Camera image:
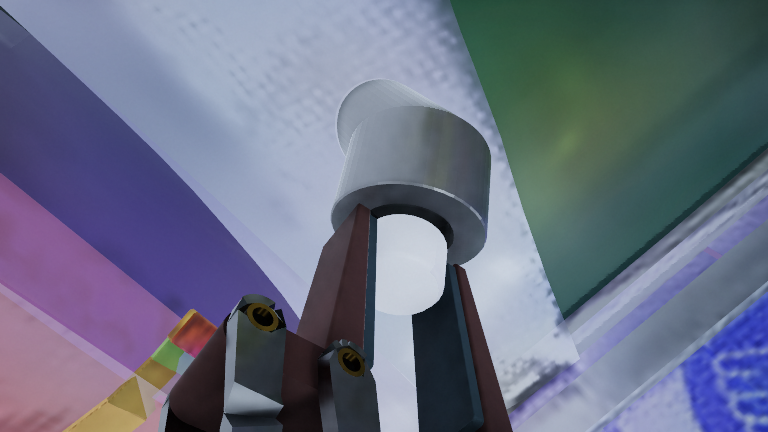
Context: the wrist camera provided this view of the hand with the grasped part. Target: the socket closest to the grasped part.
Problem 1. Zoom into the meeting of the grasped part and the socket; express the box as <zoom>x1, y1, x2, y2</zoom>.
<zoom>300, 140, 490, 330</zoom>
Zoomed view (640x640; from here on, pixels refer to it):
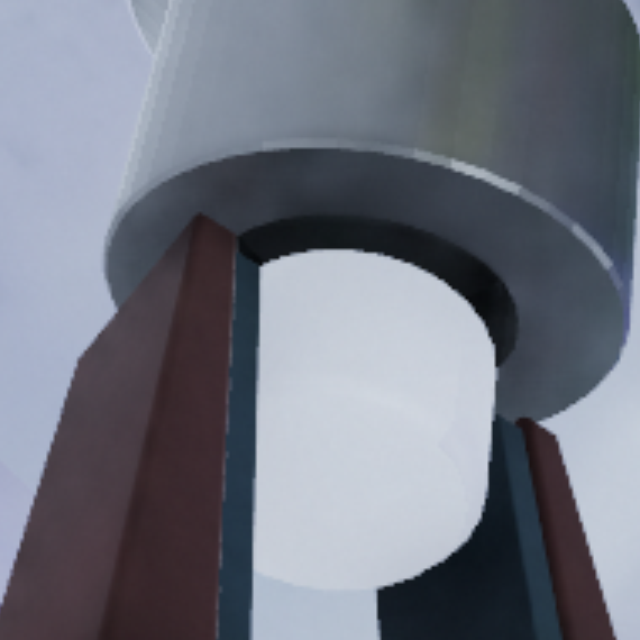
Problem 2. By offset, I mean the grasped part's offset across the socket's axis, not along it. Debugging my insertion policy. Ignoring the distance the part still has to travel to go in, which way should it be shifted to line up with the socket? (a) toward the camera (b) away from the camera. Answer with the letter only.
a
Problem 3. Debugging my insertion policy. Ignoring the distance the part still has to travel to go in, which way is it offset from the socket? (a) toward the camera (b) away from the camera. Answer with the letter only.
b
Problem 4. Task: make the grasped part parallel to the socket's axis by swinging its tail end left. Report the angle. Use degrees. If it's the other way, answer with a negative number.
0.3
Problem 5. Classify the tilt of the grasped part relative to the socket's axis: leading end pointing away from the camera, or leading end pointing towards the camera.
away
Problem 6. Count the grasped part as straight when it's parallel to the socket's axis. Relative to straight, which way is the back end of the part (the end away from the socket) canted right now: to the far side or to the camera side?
Camera side
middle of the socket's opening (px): (360, 312)
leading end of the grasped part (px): (348, 361)
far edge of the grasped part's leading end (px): (333, 460)
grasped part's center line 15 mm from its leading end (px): (330, 477)
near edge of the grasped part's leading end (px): (366, 251)
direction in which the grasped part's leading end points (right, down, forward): [0.14, -0.64, 0.75]
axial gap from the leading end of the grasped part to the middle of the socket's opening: 3.8 mm
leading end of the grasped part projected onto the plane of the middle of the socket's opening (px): (354, 328)
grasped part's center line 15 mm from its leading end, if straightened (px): (326, 501)
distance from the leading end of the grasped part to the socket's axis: 3.0 mm
